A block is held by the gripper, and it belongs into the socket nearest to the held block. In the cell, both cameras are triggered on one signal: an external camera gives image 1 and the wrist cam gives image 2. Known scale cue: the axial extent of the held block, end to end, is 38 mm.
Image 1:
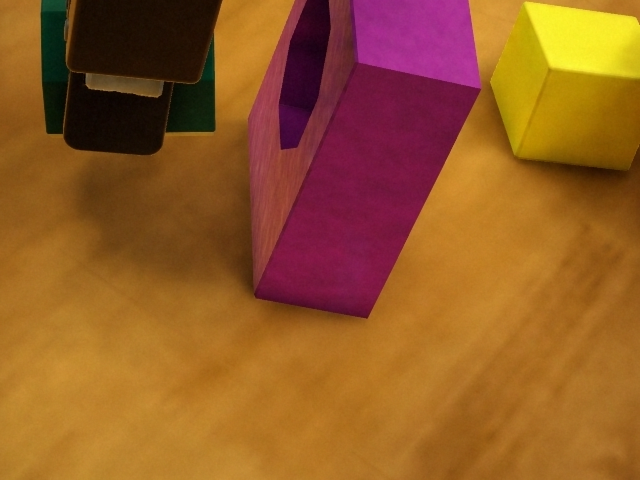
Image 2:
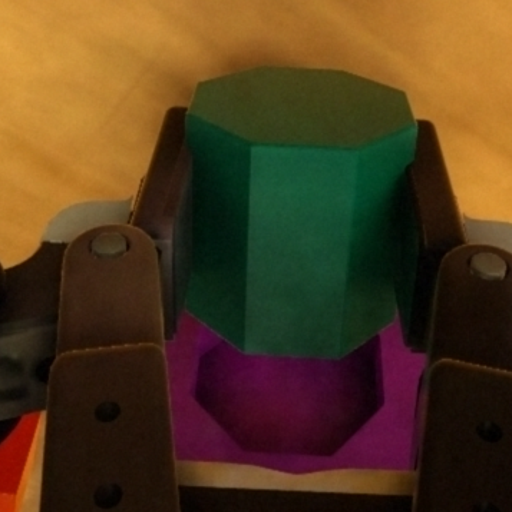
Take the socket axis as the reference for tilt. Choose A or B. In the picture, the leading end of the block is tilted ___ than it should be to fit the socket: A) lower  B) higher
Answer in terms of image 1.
B

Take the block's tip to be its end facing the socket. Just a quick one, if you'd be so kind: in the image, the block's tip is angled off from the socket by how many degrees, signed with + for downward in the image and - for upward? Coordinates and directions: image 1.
-13°

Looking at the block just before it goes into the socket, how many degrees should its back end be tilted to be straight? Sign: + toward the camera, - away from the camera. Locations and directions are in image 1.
+10°

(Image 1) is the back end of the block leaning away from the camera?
yes

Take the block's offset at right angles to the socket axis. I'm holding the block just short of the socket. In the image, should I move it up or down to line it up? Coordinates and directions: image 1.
up

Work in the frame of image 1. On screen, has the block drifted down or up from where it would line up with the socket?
Down

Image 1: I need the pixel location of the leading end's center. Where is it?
(214, 51)

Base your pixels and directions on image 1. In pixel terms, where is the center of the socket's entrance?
(303, 67)

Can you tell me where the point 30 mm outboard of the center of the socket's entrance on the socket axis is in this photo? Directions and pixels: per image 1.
(177, 40)

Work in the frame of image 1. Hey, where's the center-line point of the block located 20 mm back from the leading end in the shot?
(126, 52)

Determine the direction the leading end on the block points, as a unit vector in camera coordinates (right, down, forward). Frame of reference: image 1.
[1.00, -0.02, 0.05]

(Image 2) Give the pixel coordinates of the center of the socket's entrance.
(289, 364)

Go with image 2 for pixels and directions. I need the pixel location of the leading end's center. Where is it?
(292, 292)

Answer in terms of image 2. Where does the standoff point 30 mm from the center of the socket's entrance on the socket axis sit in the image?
(296, 263)

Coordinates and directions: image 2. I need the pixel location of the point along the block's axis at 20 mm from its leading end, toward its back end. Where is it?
(297, 196)

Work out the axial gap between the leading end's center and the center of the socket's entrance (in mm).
21

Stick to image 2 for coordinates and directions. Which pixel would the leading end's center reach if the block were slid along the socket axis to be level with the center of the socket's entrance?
(287, 362)

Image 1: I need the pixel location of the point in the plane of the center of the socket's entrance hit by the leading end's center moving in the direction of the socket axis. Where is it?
(303, 70)
